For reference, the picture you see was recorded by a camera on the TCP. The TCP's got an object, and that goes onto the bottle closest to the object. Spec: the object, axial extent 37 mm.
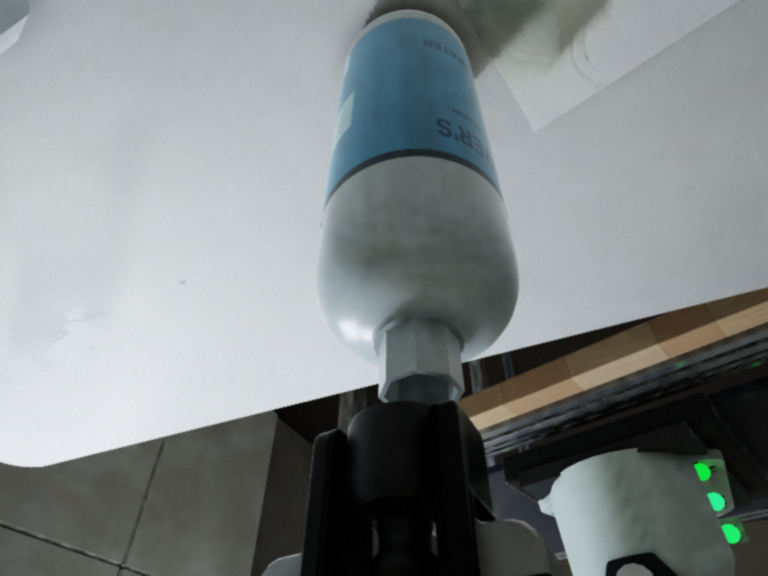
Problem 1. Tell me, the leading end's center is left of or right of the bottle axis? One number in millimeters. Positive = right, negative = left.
-5.3

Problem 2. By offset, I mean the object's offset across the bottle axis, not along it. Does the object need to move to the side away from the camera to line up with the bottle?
No

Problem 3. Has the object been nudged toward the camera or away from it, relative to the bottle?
Away from it

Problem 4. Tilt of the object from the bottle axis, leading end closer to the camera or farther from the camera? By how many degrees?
0°

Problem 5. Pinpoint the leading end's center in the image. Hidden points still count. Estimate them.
(401, 427)

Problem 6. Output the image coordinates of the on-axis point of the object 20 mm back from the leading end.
(404, 505)

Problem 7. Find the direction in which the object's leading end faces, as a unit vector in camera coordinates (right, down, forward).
[0.00, -0.73, 0.69]

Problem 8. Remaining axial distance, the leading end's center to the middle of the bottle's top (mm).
7.1 mm

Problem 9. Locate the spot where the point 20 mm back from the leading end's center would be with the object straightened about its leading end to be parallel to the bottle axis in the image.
(402, 505)

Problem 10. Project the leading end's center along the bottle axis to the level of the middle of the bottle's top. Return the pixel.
(401, 402)
